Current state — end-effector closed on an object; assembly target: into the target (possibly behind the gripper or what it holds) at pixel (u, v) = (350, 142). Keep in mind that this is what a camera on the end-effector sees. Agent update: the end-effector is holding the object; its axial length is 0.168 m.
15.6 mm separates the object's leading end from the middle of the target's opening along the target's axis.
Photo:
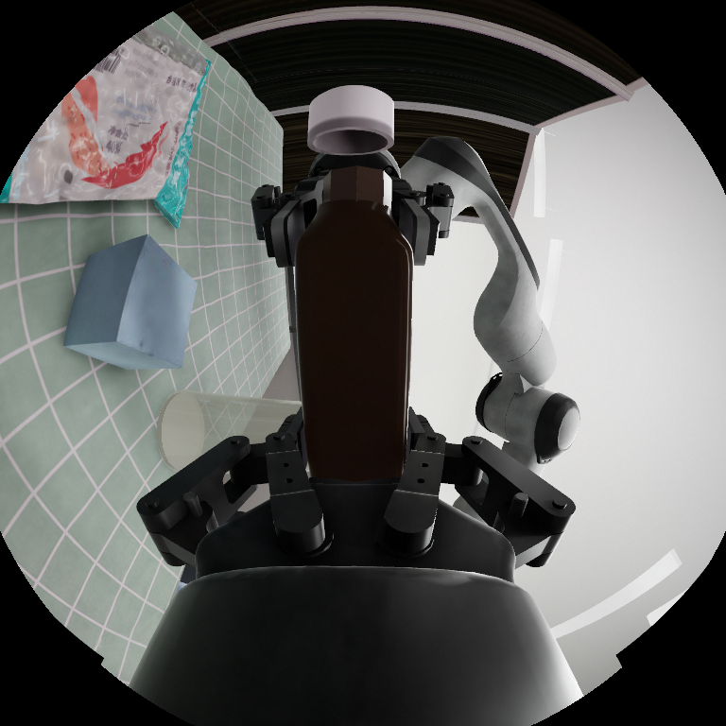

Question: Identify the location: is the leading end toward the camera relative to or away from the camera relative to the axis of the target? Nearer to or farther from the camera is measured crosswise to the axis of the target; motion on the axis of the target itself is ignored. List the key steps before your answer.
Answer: Leading end at (357, 178), target at (350, 142)
Gap along the axis ≈ 15.6 mm
Pushed straight in, it lands at (357, 147)
Its miss has a component of 5.0 px away from the camera
Scale that way ≈ 0.69 px/mm
Offset = 5.0 / 0.69 = 7.2 mm
=> away
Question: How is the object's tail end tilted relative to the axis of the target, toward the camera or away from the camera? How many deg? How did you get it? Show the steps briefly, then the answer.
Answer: If it were straight, the object would be seen about 77° from end-on
It's seen about 69° from end-on
Its tail end leans 77 - 69 = 8° toward the camera, so its leading end points away from the camera
=> toward, 8°
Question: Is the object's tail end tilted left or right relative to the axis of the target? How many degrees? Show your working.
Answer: Leading end at (357, 178)
50 mm back along its center line: (356, 284)
If it were straight, that would be at (358, 282)
The difference has a component of 1.9 px left
At about 2.18 px/mm, that's 1.9 / 2.18 = 0.9 mm
Its tail end leans asin(0.9 / 50) = 1° that way, so its leading end points right
=> left, 1°
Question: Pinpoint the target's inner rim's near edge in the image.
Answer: (349, 129)
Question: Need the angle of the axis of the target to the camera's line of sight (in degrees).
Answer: 70°
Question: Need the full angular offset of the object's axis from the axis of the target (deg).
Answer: 8°
